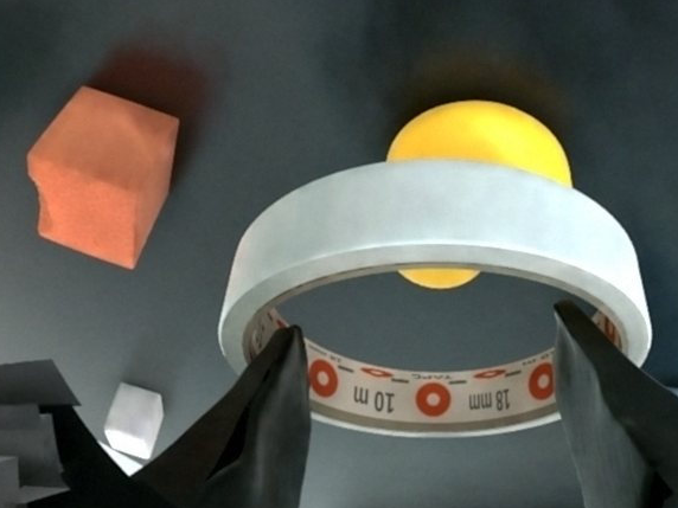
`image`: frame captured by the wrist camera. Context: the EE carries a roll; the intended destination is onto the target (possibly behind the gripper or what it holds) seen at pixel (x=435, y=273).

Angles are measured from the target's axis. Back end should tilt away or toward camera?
toward
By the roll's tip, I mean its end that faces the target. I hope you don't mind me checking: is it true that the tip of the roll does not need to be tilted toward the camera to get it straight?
Yes
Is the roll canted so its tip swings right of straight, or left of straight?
Left
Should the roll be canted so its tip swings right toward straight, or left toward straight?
Right
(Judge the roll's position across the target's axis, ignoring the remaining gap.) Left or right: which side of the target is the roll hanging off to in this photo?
right
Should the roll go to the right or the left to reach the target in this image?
The left
